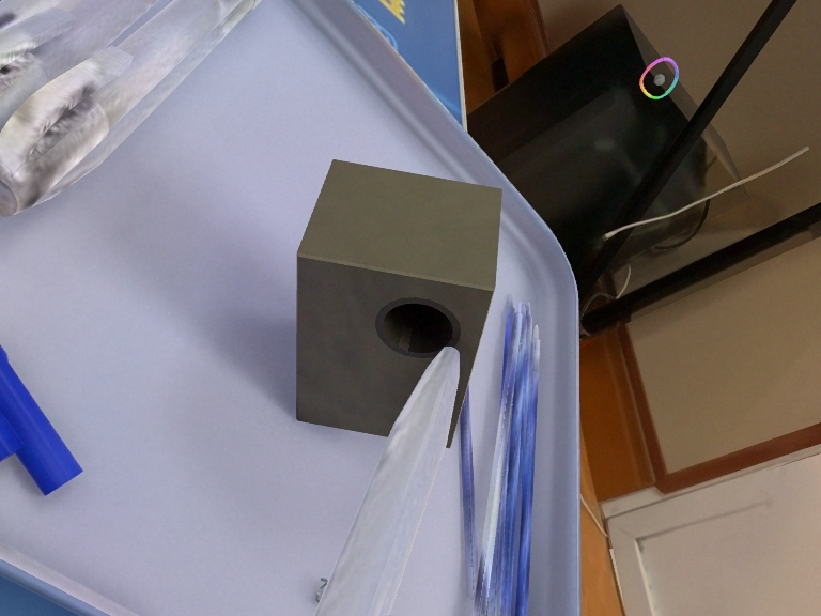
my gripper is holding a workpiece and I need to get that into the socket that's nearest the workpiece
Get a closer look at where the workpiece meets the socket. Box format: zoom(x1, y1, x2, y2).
zoom(310, 290, 560, 540)
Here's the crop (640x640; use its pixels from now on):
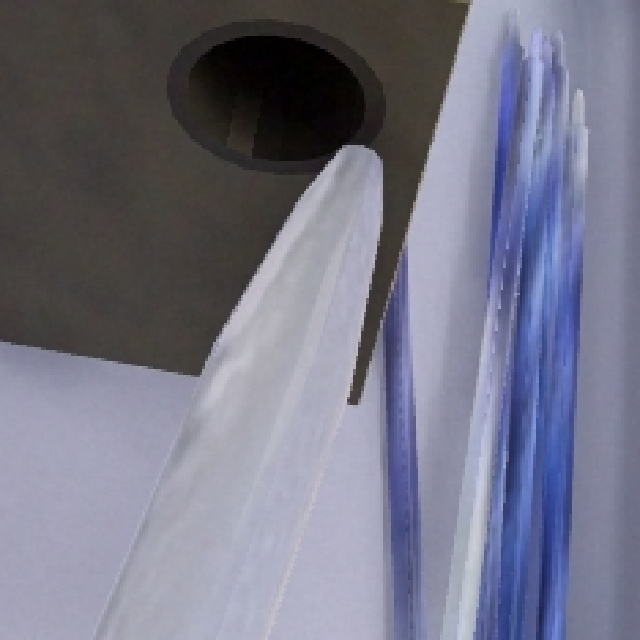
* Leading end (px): (360, 159)
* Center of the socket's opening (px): (275, 100)
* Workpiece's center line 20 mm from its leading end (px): (271, 398)
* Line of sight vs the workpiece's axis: 55.0 degrees
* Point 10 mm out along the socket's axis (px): (256, 209)
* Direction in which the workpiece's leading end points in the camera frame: [0.32, -0.73, 0.60]
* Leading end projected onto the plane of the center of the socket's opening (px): (361, 151)
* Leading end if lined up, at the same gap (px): (274, 107)

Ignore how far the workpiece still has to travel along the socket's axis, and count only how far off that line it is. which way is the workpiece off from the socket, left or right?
right

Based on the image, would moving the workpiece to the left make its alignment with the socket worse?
No

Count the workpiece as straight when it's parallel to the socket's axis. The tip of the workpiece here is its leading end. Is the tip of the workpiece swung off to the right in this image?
Yes.

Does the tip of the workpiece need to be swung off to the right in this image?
No.

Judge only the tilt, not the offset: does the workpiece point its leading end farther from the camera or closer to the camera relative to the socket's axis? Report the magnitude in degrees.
6.7 degrees closer

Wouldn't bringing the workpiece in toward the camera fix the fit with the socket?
Yes
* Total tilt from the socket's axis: 12.6 degrees
